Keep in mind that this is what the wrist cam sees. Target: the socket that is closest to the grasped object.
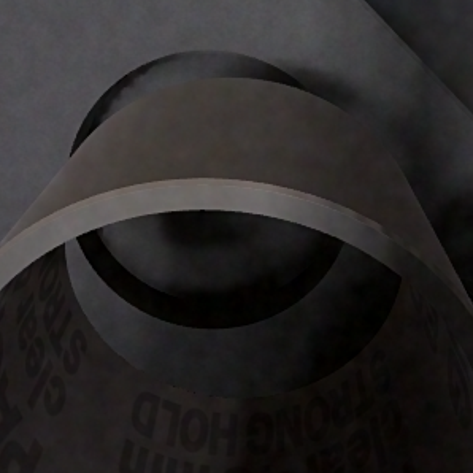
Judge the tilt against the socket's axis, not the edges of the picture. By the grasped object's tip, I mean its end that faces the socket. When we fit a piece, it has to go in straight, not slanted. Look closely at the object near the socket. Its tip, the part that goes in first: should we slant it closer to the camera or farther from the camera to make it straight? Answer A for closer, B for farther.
B
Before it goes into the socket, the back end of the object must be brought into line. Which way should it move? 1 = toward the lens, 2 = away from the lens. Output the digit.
1
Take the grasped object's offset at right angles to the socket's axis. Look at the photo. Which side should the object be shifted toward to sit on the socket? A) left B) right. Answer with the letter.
A
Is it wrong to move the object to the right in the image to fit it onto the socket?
Yes
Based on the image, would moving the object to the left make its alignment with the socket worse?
No
